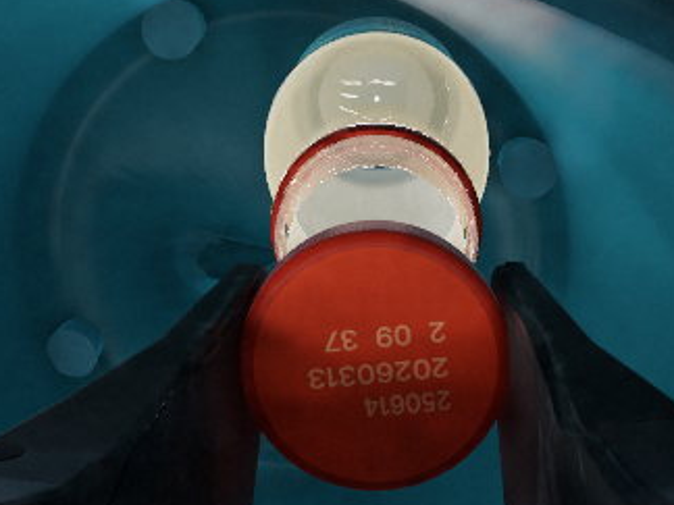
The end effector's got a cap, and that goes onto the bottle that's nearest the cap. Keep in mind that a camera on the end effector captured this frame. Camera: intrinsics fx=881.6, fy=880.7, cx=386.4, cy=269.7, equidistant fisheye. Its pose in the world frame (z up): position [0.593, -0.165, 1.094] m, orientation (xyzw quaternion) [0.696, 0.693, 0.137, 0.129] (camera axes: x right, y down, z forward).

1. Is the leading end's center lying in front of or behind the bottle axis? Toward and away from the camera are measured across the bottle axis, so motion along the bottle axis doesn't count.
Behind
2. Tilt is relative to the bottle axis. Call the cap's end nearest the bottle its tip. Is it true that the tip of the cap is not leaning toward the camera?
Yes
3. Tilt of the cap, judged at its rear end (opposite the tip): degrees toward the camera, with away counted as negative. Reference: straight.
12°
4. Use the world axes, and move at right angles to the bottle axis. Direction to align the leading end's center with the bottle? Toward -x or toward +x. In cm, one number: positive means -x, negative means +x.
+0.6
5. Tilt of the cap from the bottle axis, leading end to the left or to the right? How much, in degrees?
0 deg
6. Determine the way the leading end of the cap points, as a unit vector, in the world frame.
[0.21, -0.01, -0.98]
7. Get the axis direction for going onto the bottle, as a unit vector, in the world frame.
[0.00, 0.00, -1.00]
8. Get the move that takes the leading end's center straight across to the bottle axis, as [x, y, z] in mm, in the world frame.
[-6.0, 0.1, 0.0]
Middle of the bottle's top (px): (375, 252)
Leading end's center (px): (375, 347)
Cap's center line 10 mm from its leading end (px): (375, 365)
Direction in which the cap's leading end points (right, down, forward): [-0.02, -0.17, 0.99]
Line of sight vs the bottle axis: 21 deg
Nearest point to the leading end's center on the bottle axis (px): (375, 312)
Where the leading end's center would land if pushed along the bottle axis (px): (375, 283)
